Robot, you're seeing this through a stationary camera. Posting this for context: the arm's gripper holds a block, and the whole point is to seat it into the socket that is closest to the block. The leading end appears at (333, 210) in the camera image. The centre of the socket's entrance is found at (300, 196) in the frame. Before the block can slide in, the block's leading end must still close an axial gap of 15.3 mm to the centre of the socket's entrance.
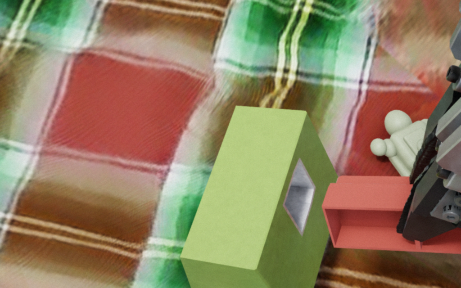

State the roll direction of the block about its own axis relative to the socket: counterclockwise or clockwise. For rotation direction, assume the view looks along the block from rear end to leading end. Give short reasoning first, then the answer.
Across its leading end, its midline runs from (327, 227) to (338, 193)
Matched to the socket, that would run from (329, 231) to (337, 189)
So it's rolled about 17° clockwise
Answer: clockwise
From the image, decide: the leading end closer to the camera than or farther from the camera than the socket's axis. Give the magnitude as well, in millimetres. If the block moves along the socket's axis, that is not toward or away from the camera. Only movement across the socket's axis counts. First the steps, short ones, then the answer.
Leading end at (333, 210), socket at (300, 196)
Gap along the axis ≈ 15.3 mm
Pushed straight in, it lands at (297, 205)
Its miss has a component of 2.0 px closer to the camera
Scale that way ≈ 0.93 px/mm
Offset = 2.0 / 0.93 = 2.2 mm
Answer: 2.2 mm closer
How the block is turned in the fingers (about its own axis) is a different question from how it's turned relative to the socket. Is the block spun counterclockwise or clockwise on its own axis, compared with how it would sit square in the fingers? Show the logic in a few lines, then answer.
Across its leading end, its midline runs from (327, 227) to (338, 193)
Square in the fingers, that would run from (328, 230) to (337, 190)
So it's rolled about 11° clockwise
Answer: clockwise
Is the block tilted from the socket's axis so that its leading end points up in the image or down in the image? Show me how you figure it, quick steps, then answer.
Leading end at (333, 210)
20 mm back along its center line: (383, 211)
If it were straight, that would be at (383, 216)
The difference has a component of 5.0 px up in the image
At about 2.63 px/mm, that's 5.0 / 2.63 = 1.9 mm
Its rear end leans asin(1.9 / 20) = 5° that way, so its leading end points down in the image
Answer: down
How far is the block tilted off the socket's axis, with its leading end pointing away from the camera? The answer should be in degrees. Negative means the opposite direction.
-2
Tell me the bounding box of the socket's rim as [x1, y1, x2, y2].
[284, 160, 314, 232]
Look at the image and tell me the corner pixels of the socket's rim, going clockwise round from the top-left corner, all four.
(298, 160), (314, 189), (301, 232), (284, 204)
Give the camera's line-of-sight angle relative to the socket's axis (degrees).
68
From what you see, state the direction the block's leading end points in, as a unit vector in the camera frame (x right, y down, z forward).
[-0.91, 0.00, 0.42]
